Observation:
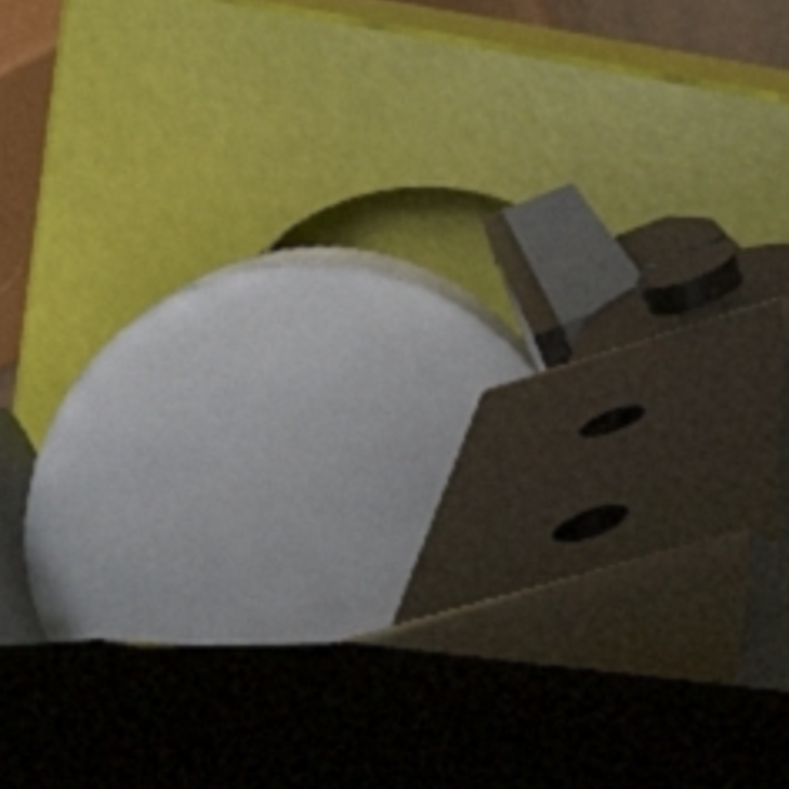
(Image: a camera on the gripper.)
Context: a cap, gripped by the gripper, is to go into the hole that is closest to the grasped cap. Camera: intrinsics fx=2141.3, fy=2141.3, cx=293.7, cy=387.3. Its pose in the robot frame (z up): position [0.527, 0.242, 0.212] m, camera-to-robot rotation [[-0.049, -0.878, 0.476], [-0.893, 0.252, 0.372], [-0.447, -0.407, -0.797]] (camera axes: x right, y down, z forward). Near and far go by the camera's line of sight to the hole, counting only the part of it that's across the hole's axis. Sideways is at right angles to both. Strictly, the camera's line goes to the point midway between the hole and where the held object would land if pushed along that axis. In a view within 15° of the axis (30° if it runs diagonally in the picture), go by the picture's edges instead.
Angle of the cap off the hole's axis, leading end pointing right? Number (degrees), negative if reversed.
-3

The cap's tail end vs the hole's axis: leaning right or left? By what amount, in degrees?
right, 3°

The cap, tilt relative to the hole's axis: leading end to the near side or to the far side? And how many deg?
far side, 11°

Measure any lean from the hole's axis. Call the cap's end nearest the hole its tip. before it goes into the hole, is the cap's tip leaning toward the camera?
no

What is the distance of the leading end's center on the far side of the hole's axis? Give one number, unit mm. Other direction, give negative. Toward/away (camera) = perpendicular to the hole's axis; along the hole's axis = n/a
-2.2

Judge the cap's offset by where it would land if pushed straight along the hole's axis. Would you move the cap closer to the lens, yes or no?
No

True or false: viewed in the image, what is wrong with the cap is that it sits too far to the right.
False

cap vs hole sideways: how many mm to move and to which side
4.1 mm, right

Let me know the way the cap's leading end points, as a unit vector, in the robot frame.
[0.57, 0.28, -0.77]

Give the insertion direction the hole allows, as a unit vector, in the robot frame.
[0.65, 0.11, -0.75]

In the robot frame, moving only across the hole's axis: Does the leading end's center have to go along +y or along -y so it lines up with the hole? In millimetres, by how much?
-y, 1.0 mm

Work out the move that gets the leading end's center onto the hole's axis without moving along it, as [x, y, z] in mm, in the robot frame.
[-3.3, -1.0, -3.1]
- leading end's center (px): [323, 501]
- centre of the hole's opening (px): [428, 428]
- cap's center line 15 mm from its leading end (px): [310, 540]
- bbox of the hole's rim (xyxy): [194, 187, 675, 657]
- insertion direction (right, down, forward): [0.21, -0.24, 0.95]
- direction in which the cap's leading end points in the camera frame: [0.07, -0.11, 0.99]
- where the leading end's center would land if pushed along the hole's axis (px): [401, 383]
